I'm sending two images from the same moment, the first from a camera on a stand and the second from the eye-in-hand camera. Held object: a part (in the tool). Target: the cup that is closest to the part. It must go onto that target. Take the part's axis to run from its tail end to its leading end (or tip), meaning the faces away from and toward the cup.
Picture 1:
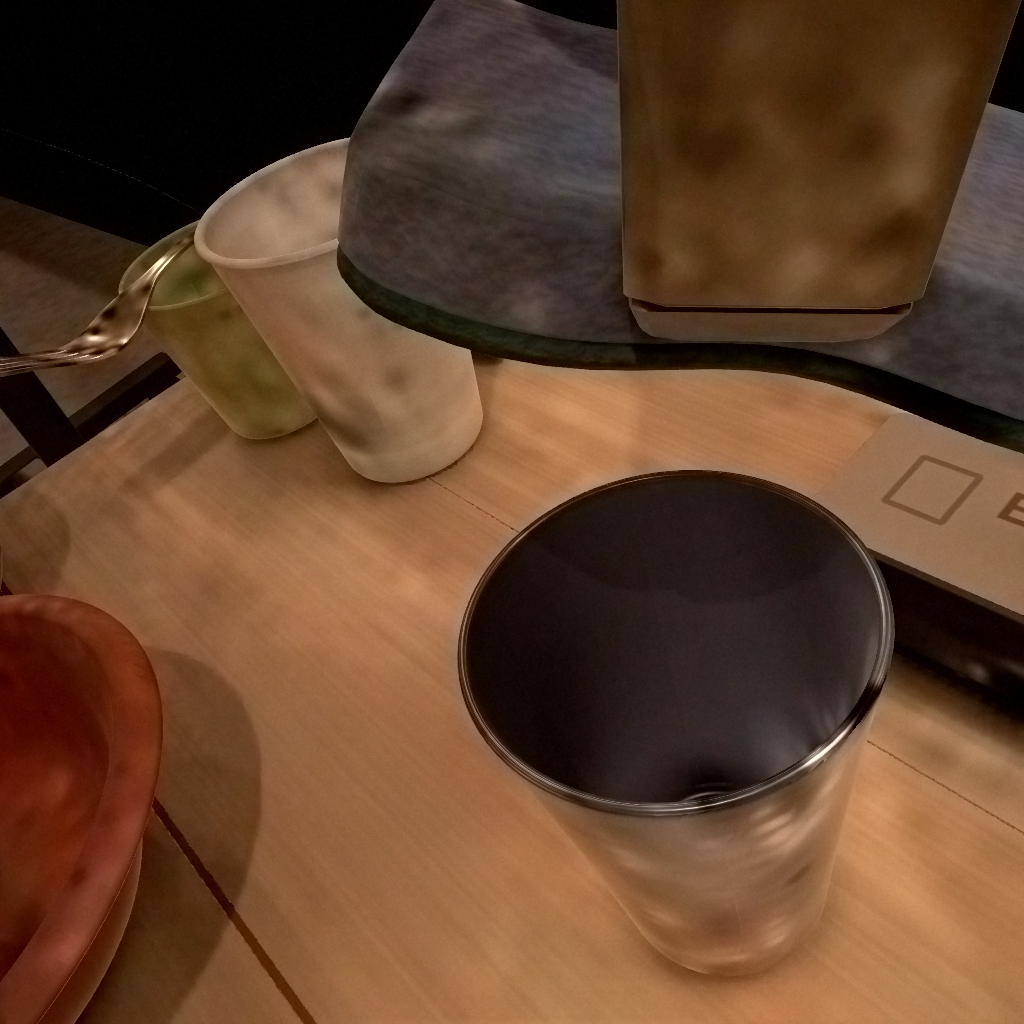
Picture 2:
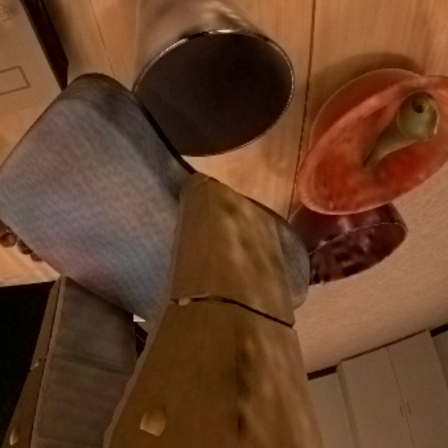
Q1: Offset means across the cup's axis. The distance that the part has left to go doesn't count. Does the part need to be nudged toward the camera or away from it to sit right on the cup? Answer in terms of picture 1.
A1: Toward it
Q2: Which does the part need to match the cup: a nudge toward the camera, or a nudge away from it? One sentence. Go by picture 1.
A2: It needs a nudge toward the camera.
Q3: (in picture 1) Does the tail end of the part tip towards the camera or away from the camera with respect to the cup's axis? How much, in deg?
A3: towards, 2°
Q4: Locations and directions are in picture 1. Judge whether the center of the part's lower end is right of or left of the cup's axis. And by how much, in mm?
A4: right, 20.1 mm
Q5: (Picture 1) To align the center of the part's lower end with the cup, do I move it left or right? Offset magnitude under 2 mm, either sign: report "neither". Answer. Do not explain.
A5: left
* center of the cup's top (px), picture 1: x=662, y=614
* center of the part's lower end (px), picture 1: x=730, y=263
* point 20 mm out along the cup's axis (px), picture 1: x=643, y=536
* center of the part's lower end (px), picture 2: x=157, y=219
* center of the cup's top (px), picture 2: x=215, y=101
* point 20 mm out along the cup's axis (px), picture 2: x=226, y=134
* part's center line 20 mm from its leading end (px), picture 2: x=145, y=258
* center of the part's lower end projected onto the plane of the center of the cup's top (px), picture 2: x=143, y=125
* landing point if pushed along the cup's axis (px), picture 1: x=755, y=489
